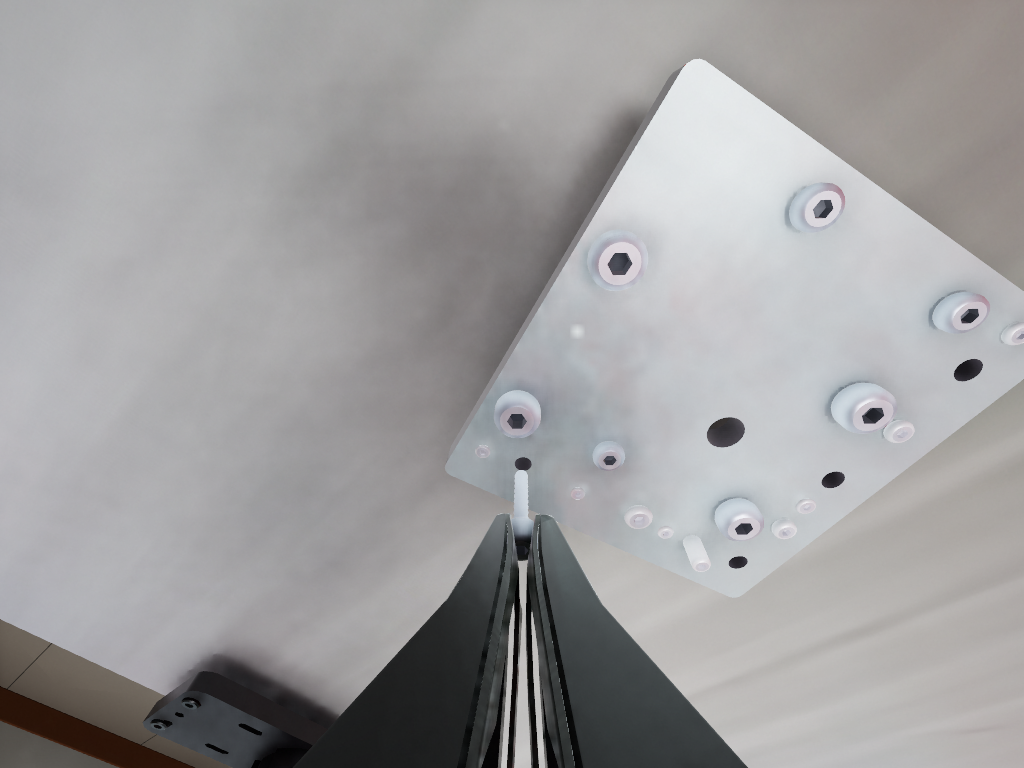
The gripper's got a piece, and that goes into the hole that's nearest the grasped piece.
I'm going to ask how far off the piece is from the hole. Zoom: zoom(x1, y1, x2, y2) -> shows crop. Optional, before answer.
zoom(450, 410, 610, 570)
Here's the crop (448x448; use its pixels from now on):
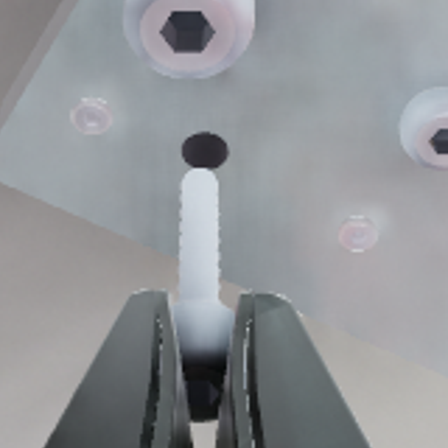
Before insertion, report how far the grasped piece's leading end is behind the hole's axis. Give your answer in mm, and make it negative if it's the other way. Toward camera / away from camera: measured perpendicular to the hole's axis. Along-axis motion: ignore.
-2
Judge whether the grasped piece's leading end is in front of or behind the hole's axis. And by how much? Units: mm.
2 mm in front
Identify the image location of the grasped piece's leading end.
[199, 180]
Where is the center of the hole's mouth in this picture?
[204, 151]
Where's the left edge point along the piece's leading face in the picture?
[181, 179]
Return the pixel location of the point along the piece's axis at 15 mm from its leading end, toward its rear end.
[198, 293]
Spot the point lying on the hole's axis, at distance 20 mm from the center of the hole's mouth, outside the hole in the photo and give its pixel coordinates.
[199, 293]
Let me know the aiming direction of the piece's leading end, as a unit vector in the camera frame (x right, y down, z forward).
[0.03, -0.47, 0.88]
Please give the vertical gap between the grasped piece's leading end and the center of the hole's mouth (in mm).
7
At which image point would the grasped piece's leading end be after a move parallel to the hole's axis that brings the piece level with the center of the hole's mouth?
[201, 135]
